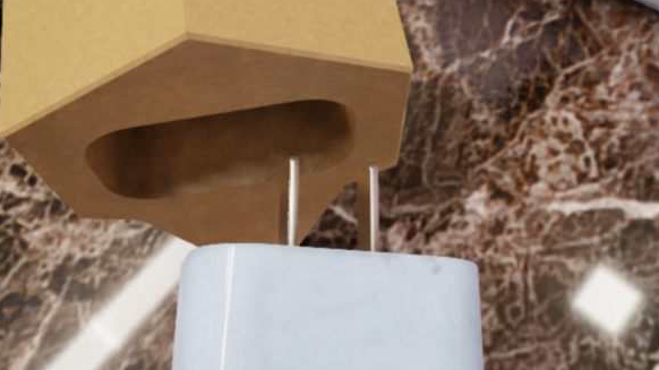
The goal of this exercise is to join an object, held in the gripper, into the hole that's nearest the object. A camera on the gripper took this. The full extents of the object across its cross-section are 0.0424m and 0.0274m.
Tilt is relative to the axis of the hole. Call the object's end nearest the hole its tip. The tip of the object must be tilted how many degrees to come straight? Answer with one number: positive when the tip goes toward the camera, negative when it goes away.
-7°
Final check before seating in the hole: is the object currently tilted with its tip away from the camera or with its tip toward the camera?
It is tilted with its tip 7° toward the camera.
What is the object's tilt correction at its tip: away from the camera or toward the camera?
The tip needs 7° away from the camera.
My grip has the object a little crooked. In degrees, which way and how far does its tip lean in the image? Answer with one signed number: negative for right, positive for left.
-11°
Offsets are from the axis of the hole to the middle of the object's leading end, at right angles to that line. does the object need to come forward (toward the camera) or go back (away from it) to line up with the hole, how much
back, 5.3 mm
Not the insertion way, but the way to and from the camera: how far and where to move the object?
5.3 mm farther from the camera
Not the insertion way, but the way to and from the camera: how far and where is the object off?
5.3 mm too close to the camera
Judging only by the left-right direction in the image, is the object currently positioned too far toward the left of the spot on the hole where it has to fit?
No
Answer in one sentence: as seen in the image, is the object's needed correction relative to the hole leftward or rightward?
Its needed correction is leftward.
